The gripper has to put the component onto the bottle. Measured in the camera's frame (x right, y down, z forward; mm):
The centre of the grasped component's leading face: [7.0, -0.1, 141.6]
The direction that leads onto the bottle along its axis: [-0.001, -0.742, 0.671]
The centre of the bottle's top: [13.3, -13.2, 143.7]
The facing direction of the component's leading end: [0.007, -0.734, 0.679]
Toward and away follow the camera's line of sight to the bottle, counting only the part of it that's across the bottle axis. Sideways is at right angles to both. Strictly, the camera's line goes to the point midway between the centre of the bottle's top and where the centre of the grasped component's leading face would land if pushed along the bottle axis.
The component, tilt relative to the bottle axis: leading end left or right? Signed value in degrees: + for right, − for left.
0

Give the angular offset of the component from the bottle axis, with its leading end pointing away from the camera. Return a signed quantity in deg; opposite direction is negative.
1

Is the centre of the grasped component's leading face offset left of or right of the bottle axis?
Left

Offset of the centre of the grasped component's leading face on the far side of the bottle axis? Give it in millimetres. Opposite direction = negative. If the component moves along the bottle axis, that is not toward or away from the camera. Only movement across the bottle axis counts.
6.6
